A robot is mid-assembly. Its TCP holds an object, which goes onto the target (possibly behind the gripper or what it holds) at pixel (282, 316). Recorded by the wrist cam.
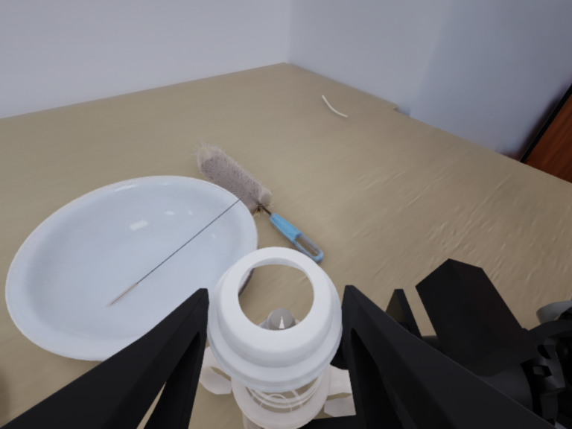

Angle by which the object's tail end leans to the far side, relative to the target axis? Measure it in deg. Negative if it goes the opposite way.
-9

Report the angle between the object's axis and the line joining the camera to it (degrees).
20°

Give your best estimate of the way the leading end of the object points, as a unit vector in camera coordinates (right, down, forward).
[-0.05, 0.62, 0.78]

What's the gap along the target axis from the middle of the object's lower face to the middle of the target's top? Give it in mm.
10 mm

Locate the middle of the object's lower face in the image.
(275, 316)

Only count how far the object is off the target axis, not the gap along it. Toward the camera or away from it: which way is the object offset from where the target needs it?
Toward

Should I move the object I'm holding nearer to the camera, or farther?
I should move it farther.

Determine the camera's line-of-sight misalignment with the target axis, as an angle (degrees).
29°

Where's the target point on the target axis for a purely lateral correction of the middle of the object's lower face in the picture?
(283, 303)

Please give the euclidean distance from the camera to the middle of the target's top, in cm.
13.5 cm

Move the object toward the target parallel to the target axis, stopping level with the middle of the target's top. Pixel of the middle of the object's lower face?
(274, 329)
